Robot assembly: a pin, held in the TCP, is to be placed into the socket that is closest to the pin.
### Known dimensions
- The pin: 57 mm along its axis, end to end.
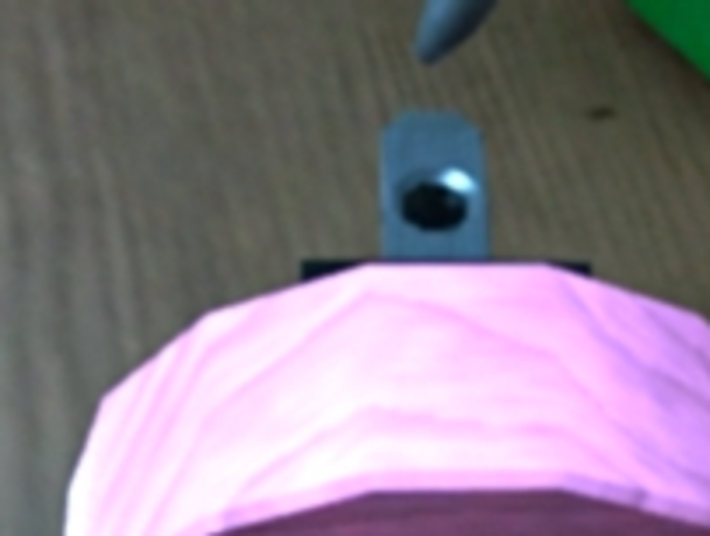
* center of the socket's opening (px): (435, 200)
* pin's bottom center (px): (423, 56)
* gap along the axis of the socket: 13.9 mm
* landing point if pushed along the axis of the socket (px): (421, 171)
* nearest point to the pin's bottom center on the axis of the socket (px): (438, 86)

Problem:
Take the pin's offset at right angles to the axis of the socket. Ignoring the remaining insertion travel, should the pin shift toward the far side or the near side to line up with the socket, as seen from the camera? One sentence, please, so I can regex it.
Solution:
It should shift toward the near side.

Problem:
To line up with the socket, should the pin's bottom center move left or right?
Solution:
right

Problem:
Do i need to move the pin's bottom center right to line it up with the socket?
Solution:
yes

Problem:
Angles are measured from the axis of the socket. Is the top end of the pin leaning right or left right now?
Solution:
Right
